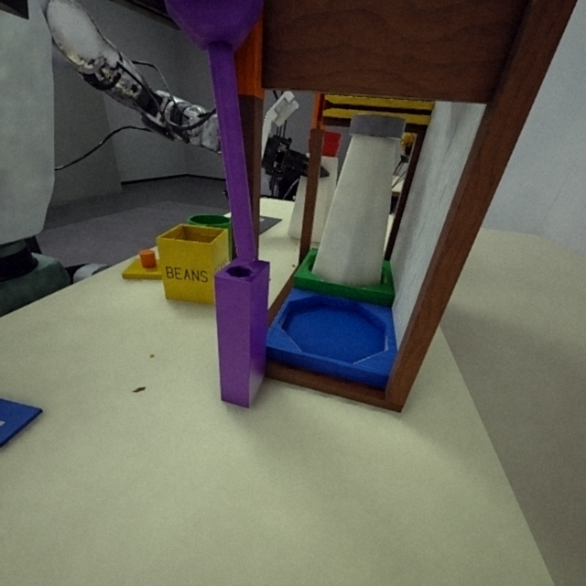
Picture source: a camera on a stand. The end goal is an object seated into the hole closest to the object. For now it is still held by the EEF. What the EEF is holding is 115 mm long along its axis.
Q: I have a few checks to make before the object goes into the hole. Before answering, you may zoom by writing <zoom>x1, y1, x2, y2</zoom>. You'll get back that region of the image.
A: <zoom>180, 200, 300, 320</zoom>
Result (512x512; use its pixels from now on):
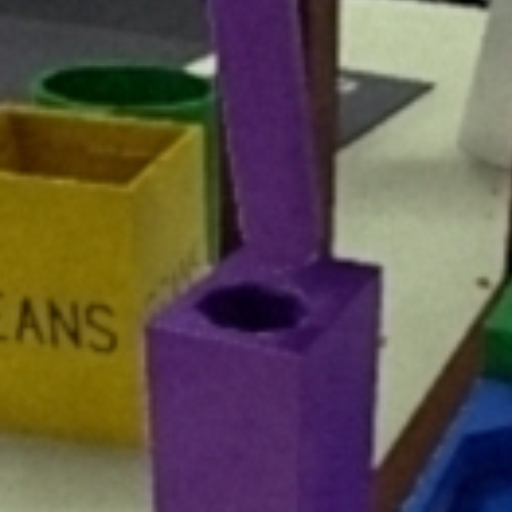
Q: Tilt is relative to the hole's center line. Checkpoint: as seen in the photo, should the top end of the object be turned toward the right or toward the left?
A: right
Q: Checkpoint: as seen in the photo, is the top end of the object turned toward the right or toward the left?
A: left
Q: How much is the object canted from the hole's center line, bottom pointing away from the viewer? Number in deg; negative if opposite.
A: -4
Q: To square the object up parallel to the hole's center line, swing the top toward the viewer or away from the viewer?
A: Toward
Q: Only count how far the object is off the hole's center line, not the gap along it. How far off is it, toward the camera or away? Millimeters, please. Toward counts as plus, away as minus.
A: +2.9 mm
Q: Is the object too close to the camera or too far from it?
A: Too close
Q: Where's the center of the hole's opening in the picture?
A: (255, 306)
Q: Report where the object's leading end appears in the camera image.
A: (285, 261)
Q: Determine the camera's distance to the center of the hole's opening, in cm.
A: 14.4 cm
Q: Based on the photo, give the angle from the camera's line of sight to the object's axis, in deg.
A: 71°
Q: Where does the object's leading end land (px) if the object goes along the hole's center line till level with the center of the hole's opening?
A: (285, 317)
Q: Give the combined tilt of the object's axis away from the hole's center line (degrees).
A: 8°
